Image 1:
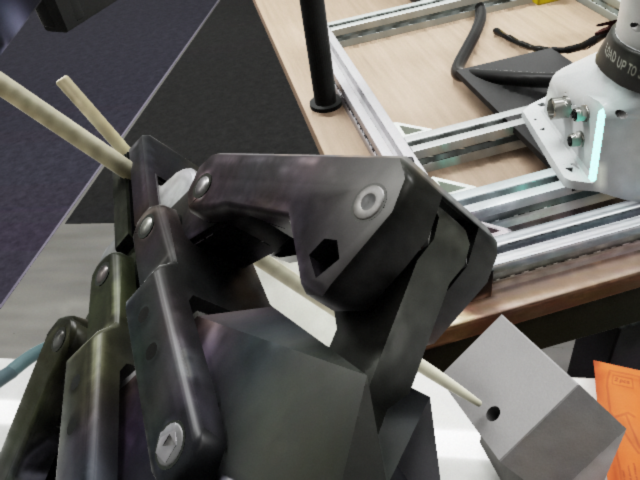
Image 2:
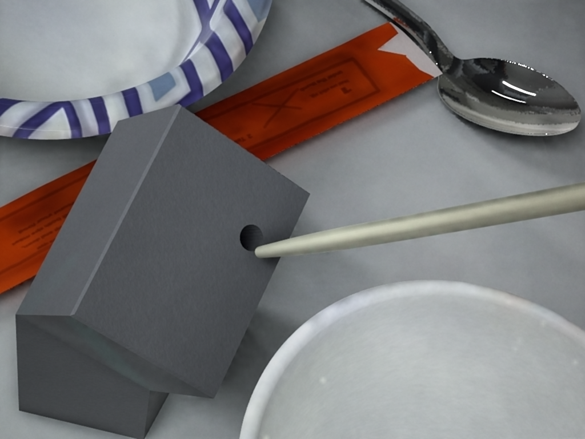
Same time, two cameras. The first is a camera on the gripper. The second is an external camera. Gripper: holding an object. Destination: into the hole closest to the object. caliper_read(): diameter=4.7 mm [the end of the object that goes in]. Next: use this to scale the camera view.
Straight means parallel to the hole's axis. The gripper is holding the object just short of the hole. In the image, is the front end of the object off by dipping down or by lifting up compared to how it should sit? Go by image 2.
down

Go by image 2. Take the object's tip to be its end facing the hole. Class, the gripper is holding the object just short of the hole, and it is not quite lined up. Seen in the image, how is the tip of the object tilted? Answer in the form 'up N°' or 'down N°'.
down 4°

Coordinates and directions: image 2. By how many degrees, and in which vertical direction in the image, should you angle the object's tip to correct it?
4° up

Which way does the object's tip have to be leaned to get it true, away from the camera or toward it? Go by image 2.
Away

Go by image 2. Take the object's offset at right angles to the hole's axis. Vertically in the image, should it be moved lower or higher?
Higher

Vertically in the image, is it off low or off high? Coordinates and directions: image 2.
Low

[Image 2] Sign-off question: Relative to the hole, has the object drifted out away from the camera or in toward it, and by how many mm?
In toward the camera, 1.2 mm
